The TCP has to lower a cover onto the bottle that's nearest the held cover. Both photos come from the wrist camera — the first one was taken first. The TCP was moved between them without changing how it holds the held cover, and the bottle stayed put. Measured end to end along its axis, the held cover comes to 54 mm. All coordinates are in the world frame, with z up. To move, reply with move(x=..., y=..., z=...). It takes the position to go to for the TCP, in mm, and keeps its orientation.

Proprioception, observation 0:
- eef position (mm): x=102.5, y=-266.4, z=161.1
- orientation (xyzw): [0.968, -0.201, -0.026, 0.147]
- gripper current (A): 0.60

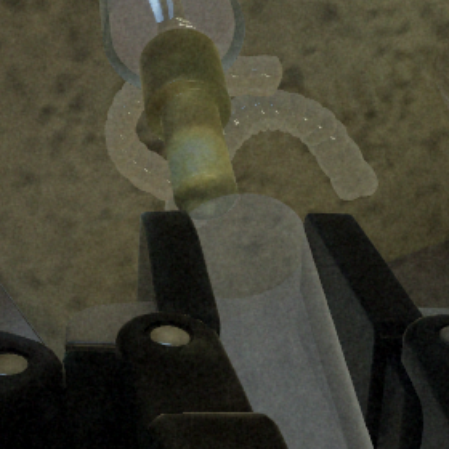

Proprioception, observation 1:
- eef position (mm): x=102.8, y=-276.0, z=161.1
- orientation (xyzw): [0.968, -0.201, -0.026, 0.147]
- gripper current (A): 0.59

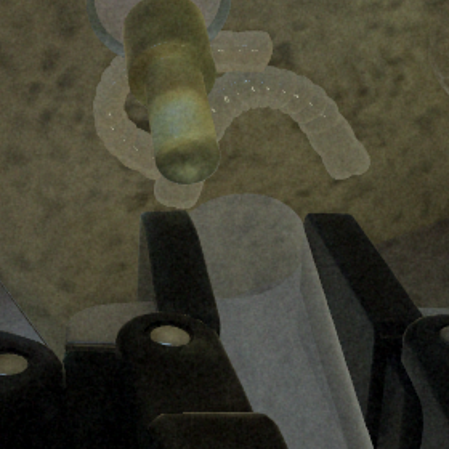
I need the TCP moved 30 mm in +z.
move(x=102.8, y=-276.0, z=191.1)
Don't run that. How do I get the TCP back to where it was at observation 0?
move(x=102.5, y=-266.4, z=161.1)
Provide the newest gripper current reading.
0.59 A
